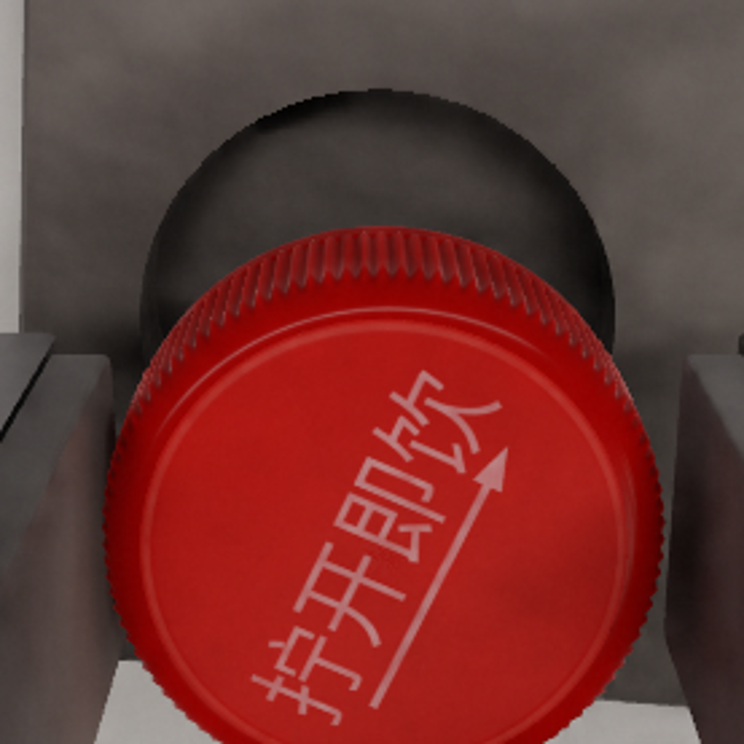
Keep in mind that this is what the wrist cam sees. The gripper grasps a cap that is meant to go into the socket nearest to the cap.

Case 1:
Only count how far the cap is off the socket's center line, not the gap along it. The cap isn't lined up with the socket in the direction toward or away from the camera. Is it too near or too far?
Too far

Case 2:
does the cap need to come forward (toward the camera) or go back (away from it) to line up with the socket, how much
forward, 4.1 mm

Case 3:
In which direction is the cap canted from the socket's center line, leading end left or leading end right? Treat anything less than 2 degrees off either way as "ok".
ok

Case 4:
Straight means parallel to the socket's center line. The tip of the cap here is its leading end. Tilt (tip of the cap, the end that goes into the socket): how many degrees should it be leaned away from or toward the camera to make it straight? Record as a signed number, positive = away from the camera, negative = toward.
-4°

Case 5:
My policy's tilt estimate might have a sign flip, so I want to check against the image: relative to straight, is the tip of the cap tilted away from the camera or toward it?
The tip is tilted away from the camera.

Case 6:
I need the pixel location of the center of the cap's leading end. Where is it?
(381, 472)

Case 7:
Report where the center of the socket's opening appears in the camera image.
(377, 327)

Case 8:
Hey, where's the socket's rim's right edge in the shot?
(615, 330)

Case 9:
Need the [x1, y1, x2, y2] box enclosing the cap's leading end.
[127, 223, 632, 701]

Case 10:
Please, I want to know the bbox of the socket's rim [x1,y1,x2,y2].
[139, 89, 614, 541]

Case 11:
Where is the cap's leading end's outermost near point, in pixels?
(385, 223)

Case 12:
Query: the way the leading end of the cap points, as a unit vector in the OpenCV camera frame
[-0.01, -0.28, 0.96]

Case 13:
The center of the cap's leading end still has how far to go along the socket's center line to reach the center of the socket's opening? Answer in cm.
1.46 cm

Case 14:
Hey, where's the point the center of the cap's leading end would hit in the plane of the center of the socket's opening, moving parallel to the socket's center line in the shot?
(382, 385)

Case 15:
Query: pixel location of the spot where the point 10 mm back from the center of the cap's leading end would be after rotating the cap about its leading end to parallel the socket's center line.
(380, 549)

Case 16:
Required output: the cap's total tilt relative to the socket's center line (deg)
4 degrees
